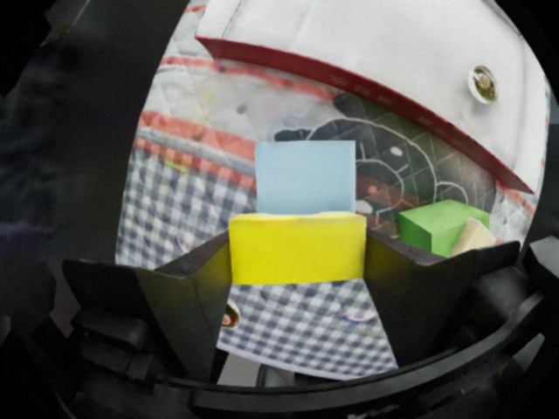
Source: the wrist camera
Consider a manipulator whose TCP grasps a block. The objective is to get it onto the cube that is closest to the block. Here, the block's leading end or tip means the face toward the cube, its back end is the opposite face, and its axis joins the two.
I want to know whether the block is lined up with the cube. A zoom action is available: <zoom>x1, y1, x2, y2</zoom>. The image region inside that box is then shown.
<zoom>180, 119, 480, 419</zoom>
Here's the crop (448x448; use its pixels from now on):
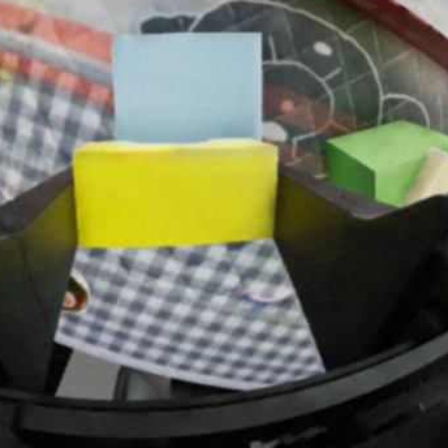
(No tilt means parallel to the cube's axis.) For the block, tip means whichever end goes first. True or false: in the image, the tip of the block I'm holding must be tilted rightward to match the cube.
True
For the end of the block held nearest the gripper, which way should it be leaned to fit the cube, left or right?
left
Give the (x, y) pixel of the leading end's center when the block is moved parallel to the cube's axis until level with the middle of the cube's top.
(172, 166)
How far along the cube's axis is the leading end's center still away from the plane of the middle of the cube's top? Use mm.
Unclear when looking along the axis: about 4 to 17 mm. A side view would help.
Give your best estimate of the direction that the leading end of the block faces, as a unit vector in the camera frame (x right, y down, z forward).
[-0.02, -0.08, 1.00]
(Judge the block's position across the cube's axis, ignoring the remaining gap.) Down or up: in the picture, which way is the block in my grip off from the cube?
down
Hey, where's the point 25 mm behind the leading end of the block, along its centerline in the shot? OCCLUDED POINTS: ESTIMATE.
(178, 198)
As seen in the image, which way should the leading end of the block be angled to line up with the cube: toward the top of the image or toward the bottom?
top
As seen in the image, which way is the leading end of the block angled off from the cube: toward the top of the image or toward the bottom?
bottom
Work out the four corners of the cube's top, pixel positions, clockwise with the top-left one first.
(109, 35), (262, 31), (260, 182), (118, 184)
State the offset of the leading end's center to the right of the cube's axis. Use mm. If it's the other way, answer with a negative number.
-6
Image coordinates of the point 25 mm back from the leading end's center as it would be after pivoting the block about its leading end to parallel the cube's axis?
(166, 209)
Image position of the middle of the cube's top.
(188, 110)
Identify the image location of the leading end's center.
(170, 179)
